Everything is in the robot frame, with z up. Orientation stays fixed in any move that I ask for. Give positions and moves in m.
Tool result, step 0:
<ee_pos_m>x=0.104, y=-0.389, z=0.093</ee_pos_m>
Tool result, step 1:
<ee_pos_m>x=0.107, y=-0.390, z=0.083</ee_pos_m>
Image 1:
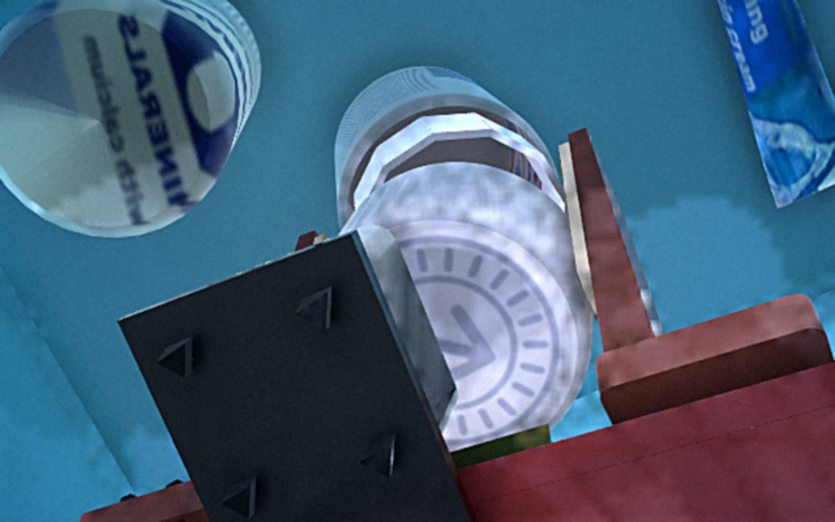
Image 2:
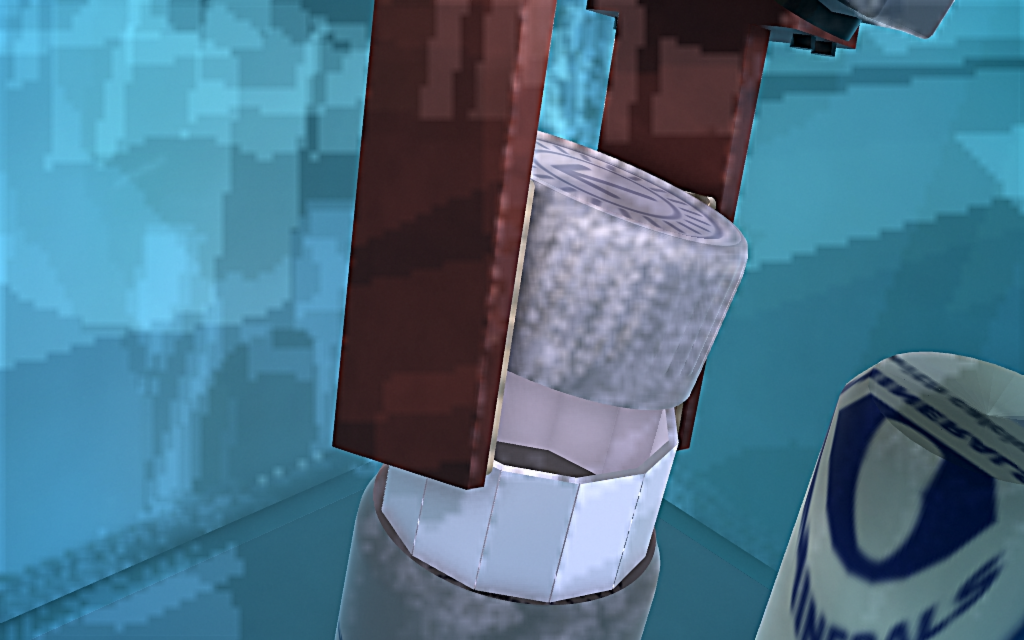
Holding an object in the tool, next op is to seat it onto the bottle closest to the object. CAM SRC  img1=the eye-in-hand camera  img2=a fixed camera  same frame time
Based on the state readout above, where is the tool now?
x=0.107, y=-0.390, z=0.083

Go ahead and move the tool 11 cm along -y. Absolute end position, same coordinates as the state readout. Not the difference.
x=0.107, y=-0.500, z=0.083
